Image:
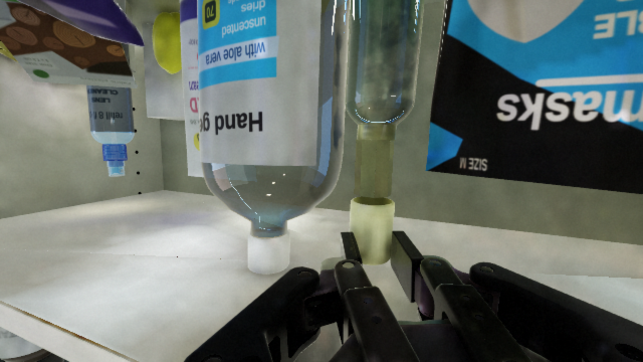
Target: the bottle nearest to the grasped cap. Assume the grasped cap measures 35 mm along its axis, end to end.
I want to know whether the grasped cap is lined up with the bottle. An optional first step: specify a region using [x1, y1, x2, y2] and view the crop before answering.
[300, 180, 410, 290]
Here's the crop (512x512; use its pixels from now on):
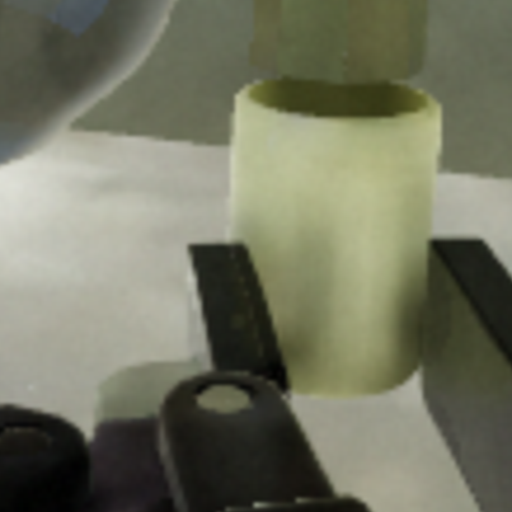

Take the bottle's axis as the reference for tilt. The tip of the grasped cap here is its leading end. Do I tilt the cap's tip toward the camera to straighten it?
No.

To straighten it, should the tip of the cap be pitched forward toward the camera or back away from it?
The tip should be pitched back away from the camera.

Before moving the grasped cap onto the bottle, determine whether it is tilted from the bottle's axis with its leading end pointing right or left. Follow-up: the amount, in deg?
0°

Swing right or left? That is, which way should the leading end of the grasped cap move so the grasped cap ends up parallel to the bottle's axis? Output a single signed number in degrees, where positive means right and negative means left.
0

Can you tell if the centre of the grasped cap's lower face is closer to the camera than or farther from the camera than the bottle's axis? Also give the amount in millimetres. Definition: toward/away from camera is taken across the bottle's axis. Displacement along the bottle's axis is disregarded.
Hard to tell from this view: somewhere between 2.0 mm closer and 12.0 mm farther. I'd look again from closer, or from another side.
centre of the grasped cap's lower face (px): (337, 95)
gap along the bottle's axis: 3.5 mm
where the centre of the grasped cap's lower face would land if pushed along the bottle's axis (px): (338, 67)
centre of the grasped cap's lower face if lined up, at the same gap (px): (335, 94)
